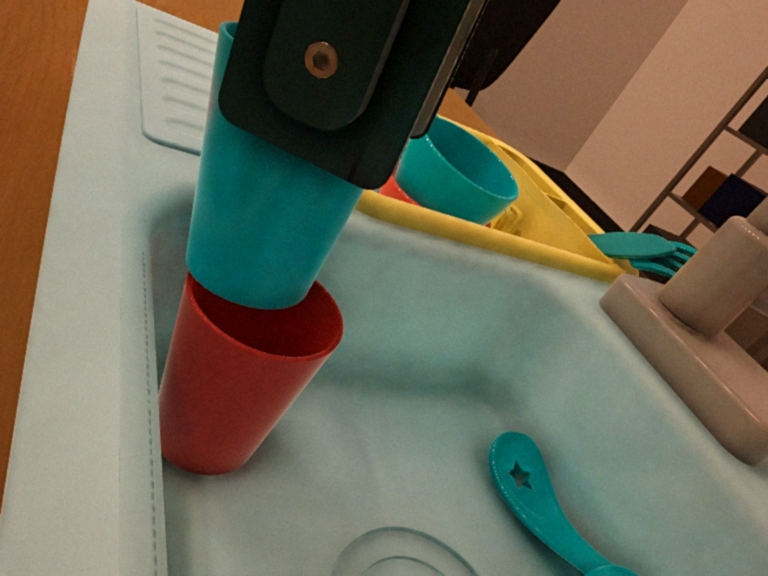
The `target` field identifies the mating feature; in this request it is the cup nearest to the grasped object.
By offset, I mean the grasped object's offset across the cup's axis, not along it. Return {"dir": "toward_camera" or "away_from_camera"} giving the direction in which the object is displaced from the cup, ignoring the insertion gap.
{"dir": "away_from_camera"}
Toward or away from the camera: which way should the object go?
Toward the camera
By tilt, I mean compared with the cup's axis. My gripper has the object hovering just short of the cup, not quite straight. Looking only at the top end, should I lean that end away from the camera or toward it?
Toward the camera.
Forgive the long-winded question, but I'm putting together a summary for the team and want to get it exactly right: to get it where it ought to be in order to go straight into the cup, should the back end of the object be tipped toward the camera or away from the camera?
Toward
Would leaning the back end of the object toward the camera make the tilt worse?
No
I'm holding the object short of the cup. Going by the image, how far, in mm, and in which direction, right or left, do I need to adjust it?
8 mm, right
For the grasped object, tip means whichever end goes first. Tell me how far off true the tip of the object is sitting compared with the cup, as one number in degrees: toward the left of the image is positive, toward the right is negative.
-4.7°
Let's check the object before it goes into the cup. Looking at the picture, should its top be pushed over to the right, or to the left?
Right
